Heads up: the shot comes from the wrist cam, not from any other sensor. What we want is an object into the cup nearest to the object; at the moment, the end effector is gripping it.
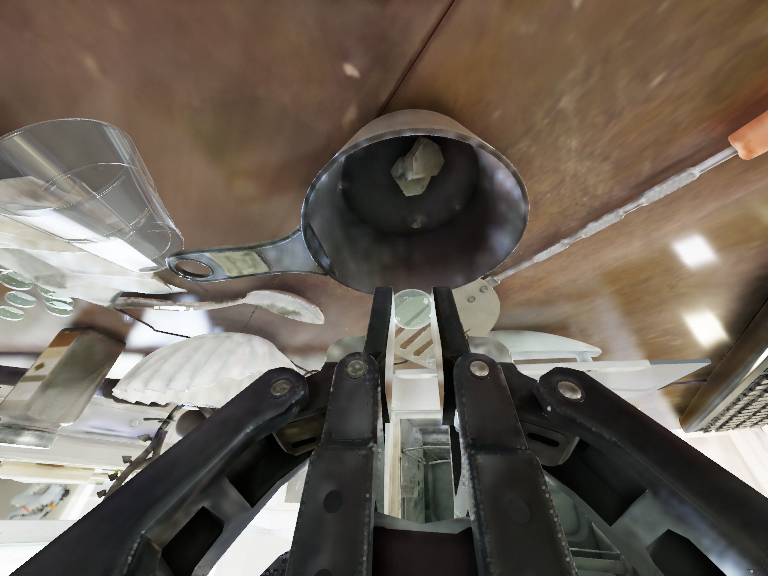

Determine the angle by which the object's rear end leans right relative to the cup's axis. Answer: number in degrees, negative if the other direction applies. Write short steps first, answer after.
Leading end at (411,303)
10 mm back along its center line: (412,321)
If it were straight, that would be at (411,325)
The difference has a component of 0.3 px right
At about 2.6 px/mm, that's 0.3 / 2.6 = 0.1 mm
Its rear end leans asin(0.1 / 10) = 1° that way, so its leading end points left
Answer: 1

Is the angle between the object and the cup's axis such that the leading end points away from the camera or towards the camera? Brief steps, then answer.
If it were straight, the object would be seen about 57° from end-on
It's seen about 42° from end-on
Its rear end leans 57 - 42 = 15° towards the camera, so its leading end points away from the camera
Answer: away

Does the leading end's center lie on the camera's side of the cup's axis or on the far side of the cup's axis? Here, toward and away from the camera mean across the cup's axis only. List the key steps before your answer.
Leading end at (411,303), cup at (411,240)
Gap along the axis ≈ 20.5 mm
Pushed straight in, it lands at (411,266)
Its miss has a component of 25.6 px away from the camera
Scale that way ≈ 1.61 px/mm
Offset = 25.6 / 1.61 = 15.9 mm
Answer: far side

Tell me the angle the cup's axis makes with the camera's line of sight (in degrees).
44°

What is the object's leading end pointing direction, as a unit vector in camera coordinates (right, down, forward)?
[0.06, -0.62, 0.78]

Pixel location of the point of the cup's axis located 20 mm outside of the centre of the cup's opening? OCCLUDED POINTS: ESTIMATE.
(411,278)

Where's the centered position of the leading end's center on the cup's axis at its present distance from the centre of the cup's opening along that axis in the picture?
(411,279)
